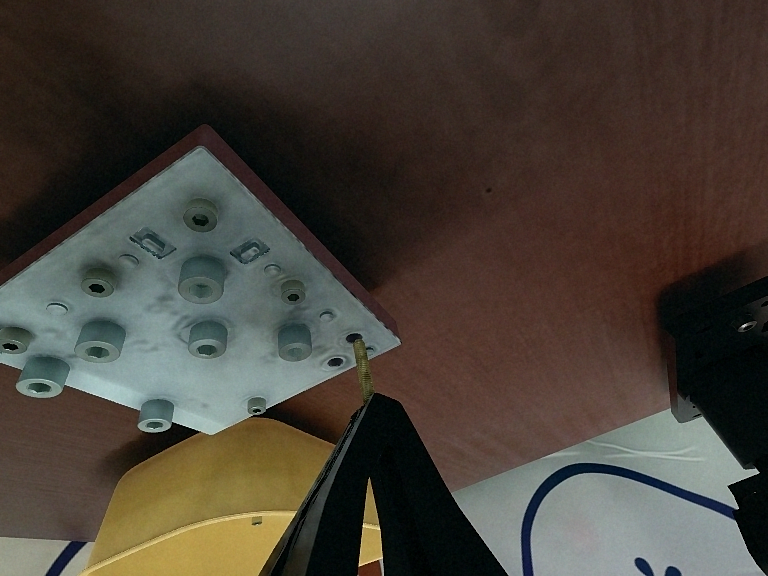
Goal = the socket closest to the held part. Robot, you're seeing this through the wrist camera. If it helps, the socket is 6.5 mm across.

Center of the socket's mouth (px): (353, 338)
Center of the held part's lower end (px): (358, 341)
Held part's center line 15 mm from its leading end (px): (364, 373)
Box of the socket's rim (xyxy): [346, 333, 361, 343]
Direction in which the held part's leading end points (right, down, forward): [-0.20, -0.72, 0.67]
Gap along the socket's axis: 3.7 mm
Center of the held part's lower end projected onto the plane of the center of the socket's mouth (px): (357, 334)
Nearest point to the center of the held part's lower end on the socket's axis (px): (355, 345)
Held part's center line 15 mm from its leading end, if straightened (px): (364, 373)
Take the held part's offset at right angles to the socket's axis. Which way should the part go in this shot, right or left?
It should go left.
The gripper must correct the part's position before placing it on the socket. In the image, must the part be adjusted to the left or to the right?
To the left
